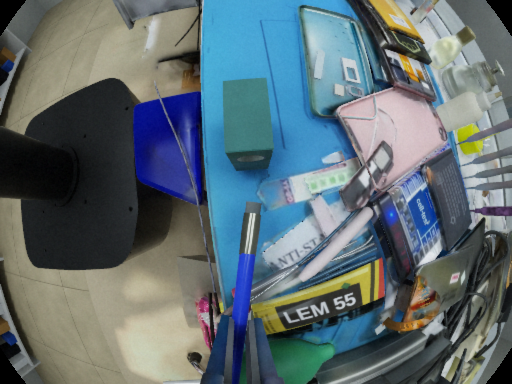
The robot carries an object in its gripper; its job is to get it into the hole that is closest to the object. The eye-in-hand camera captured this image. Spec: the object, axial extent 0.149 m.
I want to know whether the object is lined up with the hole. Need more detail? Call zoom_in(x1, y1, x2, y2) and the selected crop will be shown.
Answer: zoom_in(200, 130, 340, 270)
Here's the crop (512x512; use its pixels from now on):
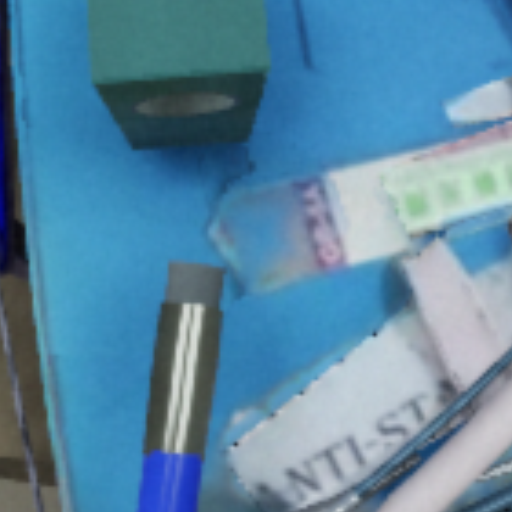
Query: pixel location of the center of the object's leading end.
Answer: (197, 265)
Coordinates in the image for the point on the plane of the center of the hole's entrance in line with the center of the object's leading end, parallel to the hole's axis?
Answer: (185, 99)
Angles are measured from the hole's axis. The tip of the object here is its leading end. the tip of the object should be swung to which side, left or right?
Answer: left
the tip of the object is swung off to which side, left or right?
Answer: right
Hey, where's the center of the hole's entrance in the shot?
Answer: (185, 105)
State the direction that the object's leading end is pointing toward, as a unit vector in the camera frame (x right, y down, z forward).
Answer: [0.12, -0.98, 0.18]
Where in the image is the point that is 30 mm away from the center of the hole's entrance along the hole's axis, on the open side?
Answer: (199, 300)
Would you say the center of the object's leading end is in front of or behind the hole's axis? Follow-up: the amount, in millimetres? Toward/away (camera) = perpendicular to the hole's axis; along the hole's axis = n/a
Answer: Can't tell exactly from this view: somewhere between 11.0 mm in front and 0.0 mm. I'd look again from closer, or from another side.
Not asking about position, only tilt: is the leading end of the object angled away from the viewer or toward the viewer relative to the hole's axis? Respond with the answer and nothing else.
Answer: away
